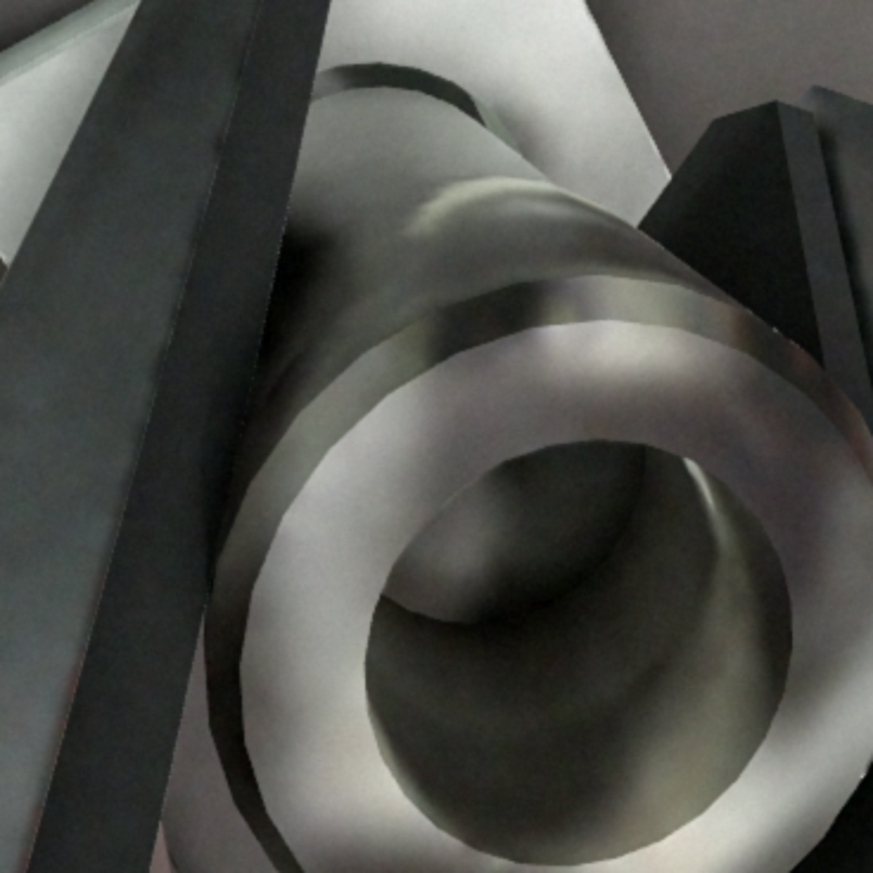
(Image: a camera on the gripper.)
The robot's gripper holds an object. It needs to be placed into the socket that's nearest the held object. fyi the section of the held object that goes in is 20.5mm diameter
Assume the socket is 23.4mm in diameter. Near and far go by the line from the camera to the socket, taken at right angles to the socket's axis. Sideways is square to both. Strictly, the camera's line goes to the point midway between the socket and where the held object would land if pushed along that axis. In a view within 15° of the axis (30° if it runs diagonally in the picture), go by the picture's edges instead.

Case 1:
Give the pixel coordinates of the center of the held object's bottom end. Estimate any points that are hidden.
(377, 240)

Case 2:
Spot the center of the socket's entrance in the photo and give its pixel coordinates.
(367, 233)

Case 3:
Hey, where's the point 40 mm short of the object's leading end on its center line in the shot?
(556, 571)

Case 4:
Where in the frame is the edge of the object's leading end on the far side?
(441, 374)

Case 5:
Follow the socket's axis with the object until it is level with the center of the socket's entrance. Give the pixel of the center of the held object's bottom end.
(374, 233)

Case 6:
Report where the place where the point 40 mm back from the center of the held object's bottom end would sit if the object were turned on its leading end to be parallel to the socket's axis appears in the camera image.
(578, 656)

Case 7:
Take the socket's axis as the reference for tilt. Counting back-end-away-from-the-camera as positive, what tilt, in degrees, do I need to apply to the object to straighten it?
4 degrees

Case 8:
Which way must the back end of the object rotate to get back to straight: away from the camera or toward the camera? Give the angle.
Away from the camera, 4°

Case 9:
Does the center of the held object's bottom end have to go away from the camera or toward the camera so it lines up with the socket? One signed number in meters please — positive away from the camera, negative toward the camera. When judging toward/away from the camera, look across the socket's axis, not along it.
0.000

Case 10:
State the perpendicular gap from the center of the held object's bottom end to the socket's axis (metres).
0.000 m
